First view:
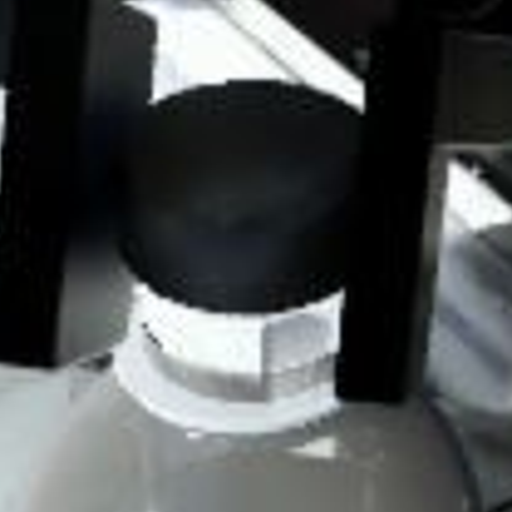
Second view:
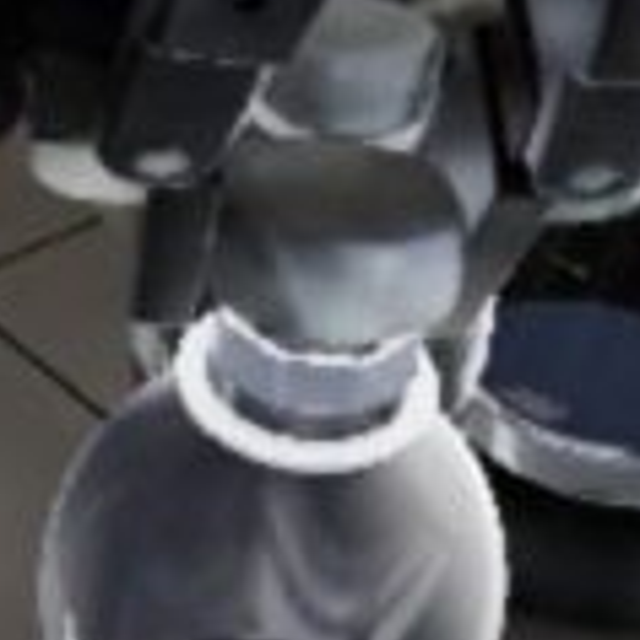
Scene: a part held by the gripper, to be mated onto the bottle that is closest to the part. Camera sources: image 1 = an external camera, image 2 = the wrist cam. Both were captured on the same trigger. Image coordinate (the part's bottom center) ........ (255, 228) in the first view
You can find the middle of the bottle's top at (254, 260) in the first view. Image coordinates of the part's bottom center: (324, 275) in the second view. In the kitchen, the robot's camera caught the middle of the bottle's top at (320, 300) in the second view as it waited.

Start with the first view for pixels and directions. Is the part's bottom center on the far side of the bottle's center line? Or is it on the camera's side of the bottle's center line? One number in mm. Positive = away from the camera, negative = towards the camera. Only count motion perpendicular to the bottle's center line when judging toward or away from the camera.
0.6

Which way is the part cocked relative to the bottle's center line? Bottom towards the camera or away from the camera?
Away

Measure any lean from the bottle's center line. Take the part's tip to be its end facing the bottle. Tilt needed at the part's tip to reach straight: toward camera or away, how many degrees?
Toward, 7°

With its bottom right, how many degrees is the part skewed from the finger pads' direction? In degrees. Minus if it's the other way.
0

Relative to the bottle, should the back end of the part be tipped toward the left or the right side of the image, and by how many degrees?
Toward the right side, 3 degrees

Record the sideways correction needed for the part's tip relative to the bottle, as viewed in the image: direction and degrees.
Left, 3°
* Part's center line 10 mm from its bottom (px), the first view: (250, 156)
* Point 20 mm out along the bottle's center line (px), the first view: (253, 102)
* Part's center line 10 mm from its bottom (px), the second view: (335, 194)
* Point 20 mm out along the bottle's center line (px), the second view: (342, 150)
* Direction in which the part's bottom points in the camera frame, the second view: [-0.04, 0.88, 0.46]
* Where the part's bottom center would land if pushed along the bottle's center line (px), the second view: (320, 303)
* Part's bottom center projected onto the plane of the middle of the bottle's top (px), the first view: (256, 258)
